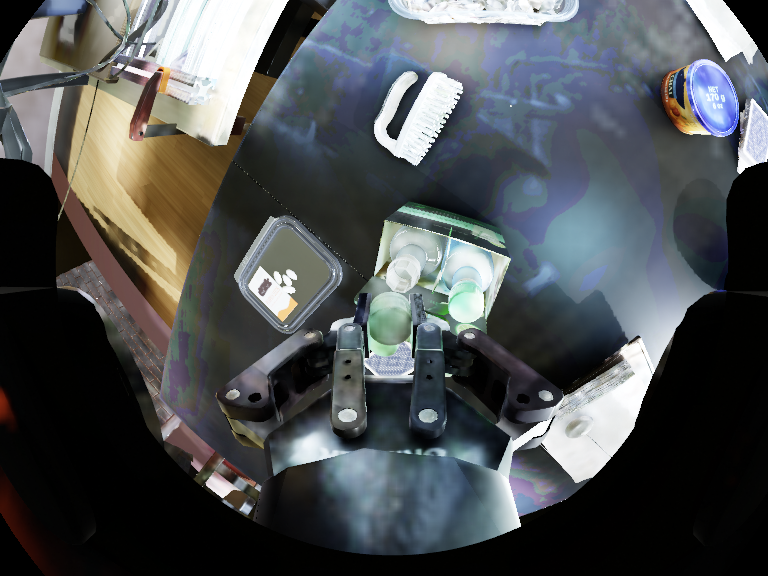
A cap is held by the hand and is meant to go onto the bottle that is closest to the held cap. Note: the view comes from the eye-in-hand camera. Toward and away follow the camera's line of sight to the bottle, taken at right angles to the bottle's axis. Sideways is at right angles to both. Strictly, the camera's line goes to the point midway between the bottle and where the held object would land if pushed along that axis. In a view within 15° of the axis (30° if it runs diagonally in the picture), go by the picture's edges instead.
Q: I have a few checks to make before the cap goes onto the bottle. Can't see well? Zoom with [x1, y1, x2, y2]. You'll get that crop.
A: [340, 230, 450, 340]
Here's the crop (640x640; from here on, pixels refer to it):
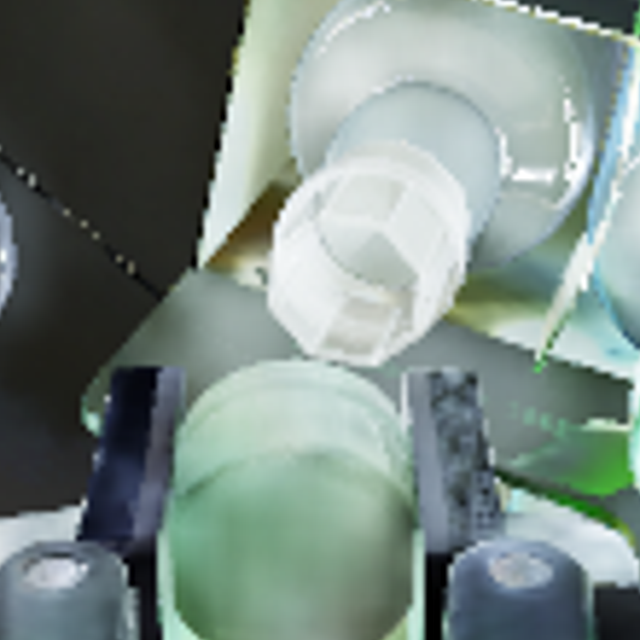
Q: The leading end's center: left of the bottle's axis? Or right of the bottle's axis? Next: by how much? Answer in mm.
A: Right, 4.0 mm
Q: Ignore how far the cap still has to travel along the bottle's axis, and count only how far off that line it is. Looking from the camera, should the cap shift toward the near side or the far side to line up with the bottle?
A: Near side
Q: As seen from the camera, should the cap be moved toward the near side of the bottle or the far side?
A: near
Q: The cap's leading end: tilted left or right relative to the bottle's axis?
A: Left
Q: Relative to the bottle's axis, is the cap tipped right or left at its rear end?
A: Right
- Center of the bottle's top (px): (348, 290)
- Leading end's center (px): (293, 468)
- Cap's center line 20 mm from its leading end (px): (292, 568)
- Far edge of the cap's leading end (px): (245, 563)
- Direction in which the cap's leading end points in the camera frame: [0.02, -0.40, 0.92]
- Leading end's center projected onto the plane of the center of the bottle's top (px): (365, 328)
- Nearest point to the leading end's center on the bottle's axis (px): (273, 425)
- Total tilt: 14°
